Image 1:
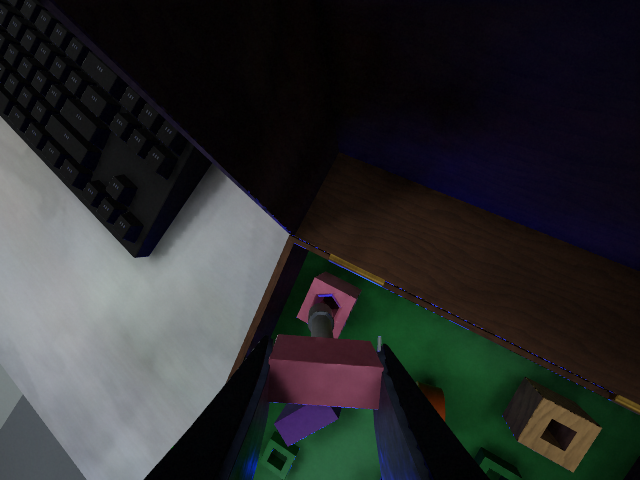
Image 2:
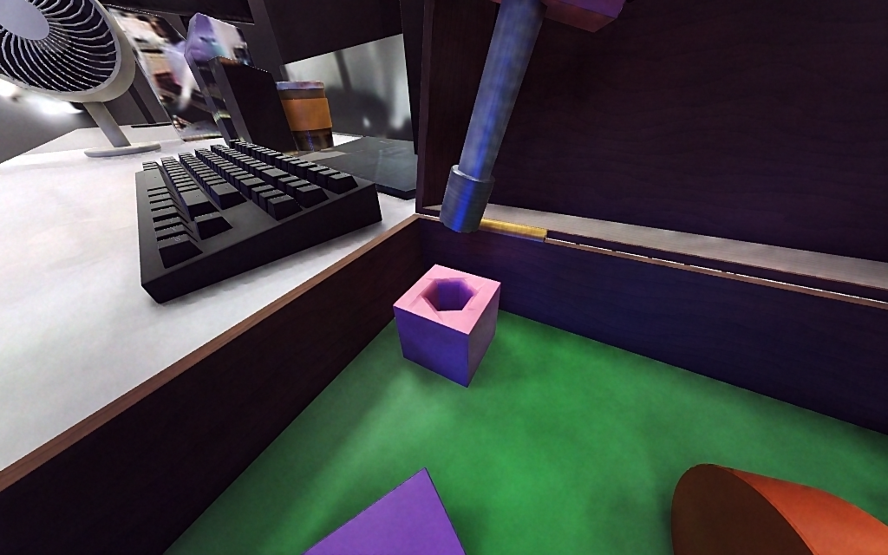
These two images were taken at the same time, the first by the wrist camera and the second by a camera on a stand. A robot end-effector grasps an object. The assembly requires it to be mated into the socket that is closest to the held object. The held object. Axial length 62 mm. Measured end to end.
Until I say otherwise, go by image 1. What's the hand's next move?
Swing the object's rear end 15.9° left, pivoting on its leading end. Shift the object 3.1 mm left and 3.3 mm down in the image. Then slide it straight in.
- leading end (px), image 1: (320, 314)
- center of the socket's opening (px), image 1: (325, 308)
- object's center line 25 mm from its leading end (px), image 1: (321, 333)
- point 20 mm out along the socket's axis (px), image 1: (315, 319)
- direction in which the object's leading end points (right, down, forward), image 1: [-0.02, -0.03, 1.00]
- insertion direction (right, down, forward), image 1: [0.26, -0.02, 0.97]
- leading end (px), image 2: (458, 223)
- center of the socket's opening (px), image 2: (449, 293)
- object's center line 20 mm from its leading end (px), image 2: (481, 146)
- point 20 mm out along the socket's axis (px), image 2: (447, 237)
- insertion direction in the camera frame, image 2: [0.04, 0.81, 0.59]
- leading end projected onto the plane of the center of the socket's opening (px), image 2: (458, 287)
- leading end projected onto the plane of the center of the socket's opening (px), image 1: (331, 303)
